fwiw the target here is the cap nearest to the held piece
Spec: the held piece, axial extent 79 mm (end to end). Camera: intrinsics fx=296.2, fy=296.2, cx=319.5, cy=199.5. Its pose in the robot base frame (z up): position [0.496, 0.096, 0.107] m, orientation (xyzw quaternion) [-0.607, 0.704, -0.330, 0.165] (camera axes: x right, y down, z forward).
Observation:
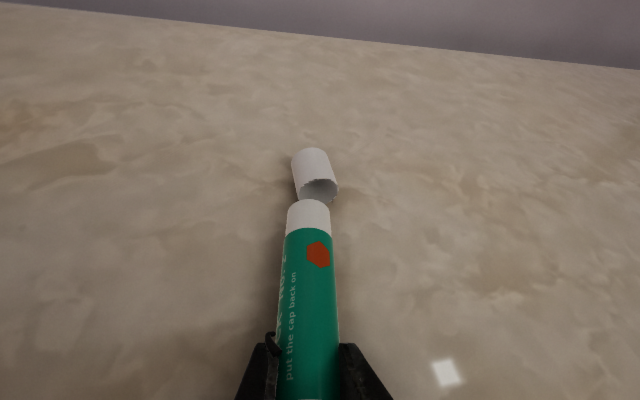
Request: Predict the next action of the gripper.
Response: Swing the held piece's rear end 9.7° to the right and 7.6° further from the camera, pivoting on its leading end. Shift the held piece 0.0064 m to the right and 0.0036 m further from the camera. Then push it straight in.

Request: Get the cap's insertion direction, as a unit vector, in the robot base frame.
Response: [1.00, 0.00, 0.00]

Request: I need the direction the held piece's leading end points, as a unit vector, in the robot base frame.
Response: [0.98, -0.20, -0.07]

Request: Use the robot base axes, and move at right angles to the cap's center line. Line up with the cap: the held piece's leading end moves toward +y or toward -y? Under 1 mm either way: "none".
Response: -y
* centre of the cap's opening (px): [318, 193]
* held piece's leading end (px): [308, 213]
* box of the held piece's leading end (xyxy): [287, 198, 329, 227]
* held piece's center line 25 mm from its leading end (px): [308, 263]
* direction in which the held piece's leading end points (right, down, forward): [-0.02, -0.69, 0.72]
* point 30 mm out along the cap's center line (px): [333, 248]
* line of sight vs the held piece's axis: 46.4°
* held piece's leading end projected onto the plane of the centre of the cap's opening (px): [303, 191]
